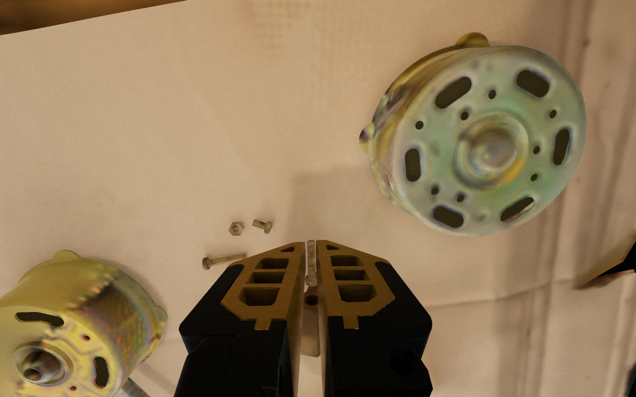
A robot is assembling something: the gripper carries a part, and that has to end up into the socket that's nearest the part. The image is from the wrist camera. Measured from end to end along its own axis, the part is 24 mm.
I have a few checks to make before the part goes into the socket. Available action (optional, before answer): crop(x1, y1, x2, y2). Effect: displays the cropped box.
crop(250, 220, 360, 330)
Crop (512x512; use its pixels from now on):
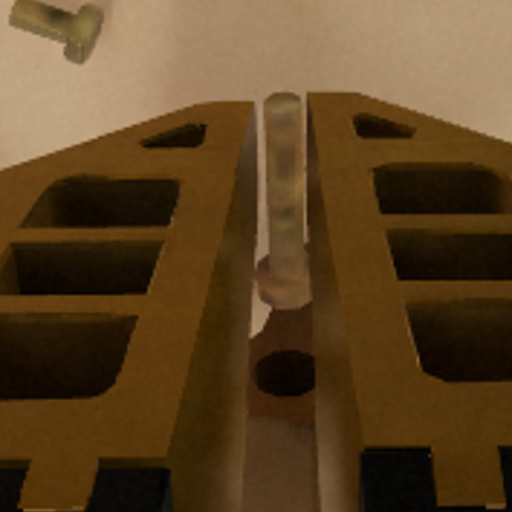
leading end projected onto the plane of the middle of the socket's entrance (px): [288, 369]
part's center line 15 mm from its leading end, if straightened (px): [285, 158]
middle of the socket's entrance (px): [287, 373]
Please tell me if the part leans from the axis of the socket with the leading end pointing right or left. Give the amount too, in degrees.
0°
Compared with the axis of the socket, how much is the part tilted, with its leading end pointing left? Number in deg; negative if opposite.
0
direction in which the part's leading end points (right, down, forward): [0.01, 0.89, 0.45]
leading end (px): [287, 286]
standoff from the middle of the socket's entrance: 10.2 mm
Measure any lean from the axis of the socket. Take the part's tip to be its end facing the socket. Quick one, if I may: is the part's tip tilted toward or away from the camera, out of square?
Away
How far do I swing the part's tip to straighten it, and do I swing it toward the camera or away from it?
8°, toward the camera
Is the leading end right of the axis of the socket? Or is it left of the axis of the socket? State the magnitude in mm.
0.1 mm right
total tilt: 8°
